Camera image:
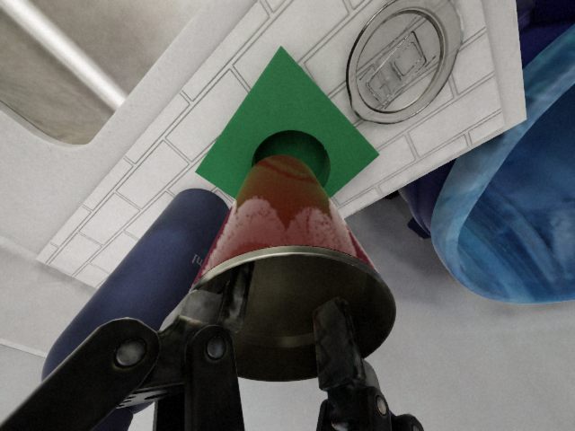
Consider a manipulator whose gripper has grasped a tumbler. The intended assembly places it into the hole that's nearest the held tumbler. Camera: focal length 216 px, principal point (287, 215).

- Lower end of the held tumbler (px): (280, 189)
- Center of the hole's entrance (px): (290, 171)
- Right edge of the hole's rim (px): (330, 171)
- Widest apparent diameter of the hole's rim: 79 px
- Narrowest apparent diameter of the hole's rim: 74 px
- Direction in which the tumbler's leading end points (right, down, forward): [-0.05, -0.52, 0.85]
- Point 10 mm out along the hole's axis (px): (291, 175)
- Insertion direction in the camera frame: [-0.01, -0.58, 0.82]
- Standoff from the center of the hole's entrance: 4.8 mm
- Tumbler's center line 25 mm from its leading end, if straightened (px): (280, 203)
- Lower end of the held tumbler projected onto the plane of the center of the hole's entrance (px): (280, 187)

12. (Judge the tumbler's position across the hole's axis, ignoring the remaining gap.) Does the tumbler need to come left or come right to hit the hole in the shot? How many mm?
Right, 9.7 mm

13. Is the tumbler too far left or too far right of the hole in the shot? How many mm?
Left, 9.7 mm

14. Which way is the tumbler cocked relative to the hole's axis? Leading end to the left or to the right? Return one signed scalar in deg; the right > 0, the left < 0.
-3

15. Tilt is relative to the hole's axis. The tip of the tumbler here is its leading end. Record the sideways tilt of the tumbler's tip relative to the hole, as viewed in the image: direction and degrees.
Left, 3°

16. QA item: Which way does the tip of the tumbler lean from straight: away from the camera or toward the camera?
The tip leans 4° away from the camera.

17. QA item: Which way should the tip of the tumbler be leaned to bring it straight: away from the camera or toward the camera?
The tip should be leaned 4° toward the camera.

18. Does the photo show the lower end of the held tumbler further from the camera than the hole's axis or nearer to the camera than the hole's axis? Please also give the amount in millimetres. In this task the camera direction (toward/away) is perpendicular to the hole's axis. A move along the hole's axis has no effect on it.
Further, 17.3 mm
